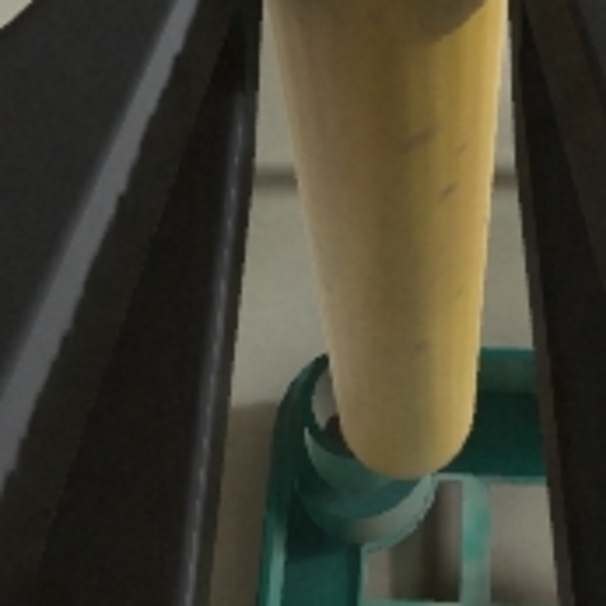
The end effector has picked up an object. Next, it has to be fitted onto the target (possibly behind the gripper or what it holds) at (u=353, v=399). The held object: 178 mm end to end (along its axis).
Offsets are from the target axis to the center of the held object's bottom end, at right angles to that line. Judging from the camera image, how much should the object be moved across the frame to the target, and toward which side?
8 mm toward the left
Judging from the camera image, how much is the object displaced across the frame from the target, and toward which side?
8 mm toward the right
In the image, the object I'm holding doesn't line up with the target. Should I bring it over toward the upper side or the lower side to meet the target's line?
upper
